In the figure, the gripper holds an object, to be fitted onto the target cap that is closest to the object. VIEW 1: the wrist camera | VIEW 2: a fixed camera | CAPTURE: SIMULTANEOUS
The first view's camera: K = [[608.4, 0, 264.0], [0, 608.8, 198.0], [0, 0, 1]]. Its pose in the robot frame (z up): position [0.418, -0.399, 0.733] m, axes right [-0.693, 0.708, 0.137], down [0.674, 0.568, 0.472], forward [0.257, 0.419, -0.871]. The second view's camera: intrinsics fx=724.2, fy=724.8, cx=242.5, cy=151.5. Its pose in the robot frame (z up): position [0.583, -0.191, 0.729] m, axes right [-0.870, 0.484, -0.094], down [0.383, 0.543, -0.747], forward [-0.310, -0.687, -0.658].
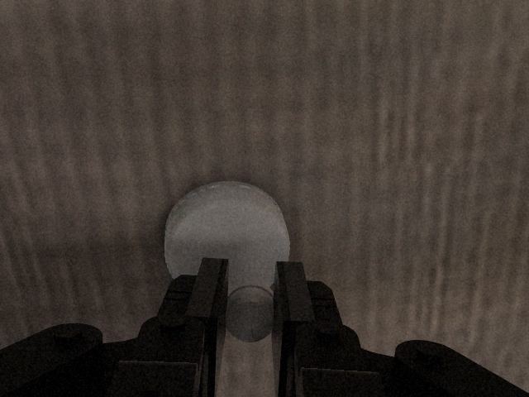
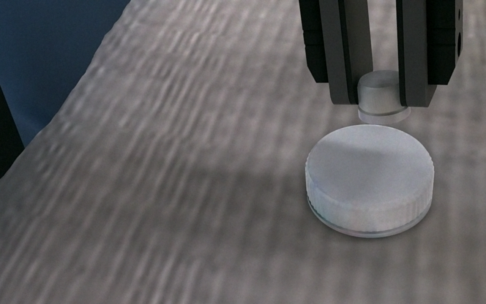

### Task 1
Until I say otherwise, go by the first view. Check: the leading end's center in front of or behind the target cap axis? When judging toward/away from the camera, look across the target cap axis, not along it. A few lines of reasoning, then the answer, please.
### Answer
The first view: leading end at [251, 303], target cap at [228, 255]
The second view: leading end at [384, 113], target cap at [368, 162]
Let g be the gap along the axis, d the offset away from the first view's camera, and s the offset to the right in the first view
s ≈ 4.0 mm
In the first view it looks 13.9 mm out along the axis: 0.56 g + 0.83 d - 0.02 s = 13.9
In the second view it looks 13.6 mm out along the axis: 0.74 g - 0.67 d - 0.02 s = 13.6
Solving: g = 20.9 mm, d = 2.7 mm
So: Behind

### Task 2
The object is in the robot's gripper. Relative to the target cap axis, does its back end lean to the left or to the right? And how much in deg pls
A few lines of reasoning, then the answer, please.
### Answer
Leading end at [251, 303]
10 mm back along its center line: [249, 321]
If it were straight, that would be at [255, 327]
The difference has a component of 4.7 px to the left
At about 3.87 px/mm, that's 4.7 / 3.87 = 1.2 mm
Its back end leans asin(1.2 / 10) = 7° that way, so its leading end points to the right
So: 7° left

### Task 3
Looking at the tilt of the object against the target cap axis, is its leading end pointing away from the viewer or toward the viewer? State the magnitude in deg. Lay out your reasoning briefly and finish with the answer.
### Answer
If it were straight, the object would be seen about 39° from end-on
It's seen about 27° from end-on
Its back end leans 39 - 27 = 12° toward the viewer, so its leading end points away from the viewer
So: 12° away

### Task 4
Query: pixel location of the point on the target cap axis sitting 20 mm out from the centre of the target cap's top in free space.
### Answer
[234, 296]

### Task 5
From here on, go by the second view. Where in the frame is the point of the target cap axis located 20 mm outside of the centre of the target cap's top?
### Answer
[370, 109]

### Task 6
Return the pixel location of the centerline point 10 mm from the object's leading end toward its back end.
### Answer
[381, 80]

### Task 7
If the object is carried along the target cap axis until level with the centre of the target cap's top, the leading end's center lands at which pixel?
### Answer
[382, 168]

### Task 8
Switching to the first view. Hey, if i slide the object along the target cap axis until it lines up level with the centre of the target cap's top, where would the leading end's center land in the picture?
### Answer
[242, 260]

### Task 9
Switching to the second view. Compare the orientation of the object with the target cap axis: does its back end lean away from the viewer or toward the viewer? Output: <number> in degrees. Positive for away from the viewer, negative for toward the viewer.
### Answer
+12

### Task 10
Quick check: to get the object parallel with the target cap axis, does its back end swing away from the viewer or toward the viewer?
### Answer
Toward
